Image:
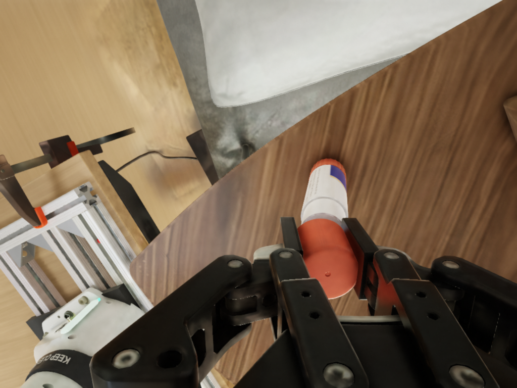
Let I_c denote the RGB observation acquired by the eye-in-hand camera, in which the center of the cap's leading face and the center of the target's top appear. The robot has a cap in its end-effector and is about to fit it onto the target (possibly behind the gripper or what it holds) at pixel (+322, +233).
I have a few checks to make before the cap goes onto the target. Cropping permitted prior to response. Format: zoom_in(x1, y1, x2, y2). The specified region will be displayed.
zoom_in(280, 200, 380, 300)
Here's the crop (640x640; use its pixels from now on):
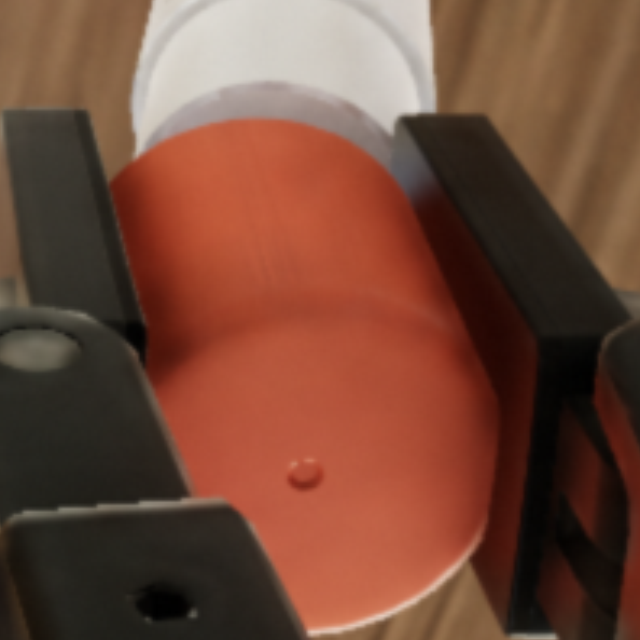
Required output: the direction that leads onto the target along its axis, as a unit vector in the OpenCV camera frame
[0.21, -0.35, 0.91]
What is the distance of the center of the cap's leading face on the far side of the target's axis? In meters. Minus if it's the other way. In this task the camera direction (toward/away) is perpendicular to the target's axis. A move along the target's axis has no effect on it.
0.001
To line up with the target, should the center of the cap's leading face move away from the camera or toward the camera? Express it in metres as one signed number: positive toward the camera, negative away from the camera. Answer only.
0.001
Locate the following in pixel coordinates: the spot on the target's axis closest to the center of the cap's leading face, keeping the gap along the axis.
[268, 265]
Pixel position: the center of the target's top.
[272, 215]
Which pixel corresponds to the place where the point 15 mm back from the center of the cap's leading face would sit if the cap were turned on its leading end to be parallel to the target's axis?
[236, 380]
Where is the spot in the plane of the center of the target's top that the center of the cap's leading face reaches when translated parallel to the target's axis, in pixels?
[251, 225]
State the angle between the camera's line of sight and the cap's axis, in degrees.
31°
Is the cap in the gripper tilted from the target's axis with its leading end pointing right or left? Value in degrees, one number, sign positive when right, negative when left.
-11
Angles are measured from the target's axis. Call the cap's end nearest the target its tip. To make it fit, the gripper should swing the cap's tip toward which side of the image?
Right
